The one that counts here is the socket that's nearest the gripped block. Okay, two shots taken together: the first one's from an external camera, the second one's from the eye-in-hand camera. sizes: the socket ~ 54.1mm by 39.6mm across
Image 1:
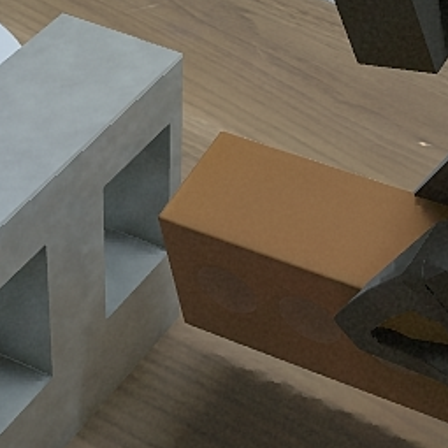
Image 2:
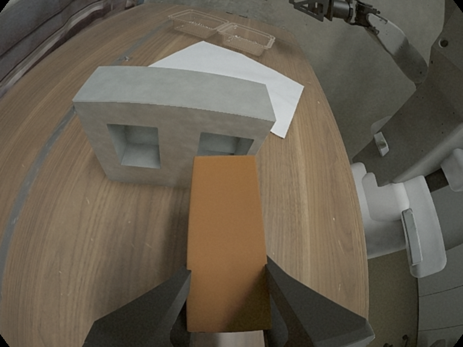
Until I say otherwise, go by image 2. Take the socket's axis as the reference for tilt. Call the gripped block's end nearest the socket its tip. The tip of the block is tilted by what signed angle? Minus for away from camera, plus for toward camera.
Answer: -2.9°
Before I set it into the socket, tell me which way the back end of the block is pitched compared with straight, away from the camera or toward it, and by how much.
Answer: Toward the camera by 2.9°
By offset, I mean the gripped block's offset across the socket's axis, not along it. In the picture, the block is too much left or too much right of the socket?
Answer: Too much right
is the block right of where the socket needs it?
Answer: yes
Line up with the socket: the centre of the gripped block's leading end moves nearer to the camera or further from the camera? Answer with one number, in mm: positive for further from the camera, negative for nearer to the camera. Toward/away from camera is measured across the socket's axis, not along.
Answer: 5.2
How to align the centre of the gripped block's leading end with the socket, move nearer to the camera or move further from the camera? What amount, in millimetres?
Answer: Further, 5.2 mm
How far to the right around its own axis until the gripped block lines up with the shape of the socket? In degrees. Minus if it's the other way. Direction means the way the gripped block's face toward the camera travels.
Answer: 13.6
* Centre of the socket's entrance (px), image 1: (137, 221)
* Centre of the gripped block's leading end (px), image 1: (201, 227)
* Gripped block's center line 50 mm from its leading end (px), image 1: (343, 277)
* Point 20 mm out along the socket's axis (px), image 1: (191, 242)
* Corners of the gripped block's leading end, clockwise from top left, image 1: (219, 127), (241, 237), (183, 324), (155, 216)
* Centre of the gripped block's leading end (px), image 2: (224, 177)
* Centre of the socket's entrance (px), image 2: (220, 157)
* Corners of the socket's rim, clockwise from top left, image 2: (200, 131), (254, 139), (235, 175), (193, 172)
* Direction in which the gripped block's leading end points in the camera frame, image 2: [-0.04, -0.83, 0.56]
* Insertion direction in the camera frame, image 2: [-0.04, -0.86, 0.52]
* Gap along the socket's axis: 22.2 mm
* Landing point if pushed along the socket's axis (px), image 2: (224, 153)
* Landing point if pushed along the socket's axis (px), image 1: (140, 204)
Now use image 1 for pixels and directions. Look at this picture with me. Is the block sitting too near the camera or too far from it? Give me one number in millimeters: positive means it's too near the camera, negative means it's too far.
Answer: +2.7 mm
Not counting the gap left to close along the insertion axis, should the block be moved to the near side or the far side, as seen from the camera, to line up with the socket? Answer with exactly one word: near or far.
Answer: far
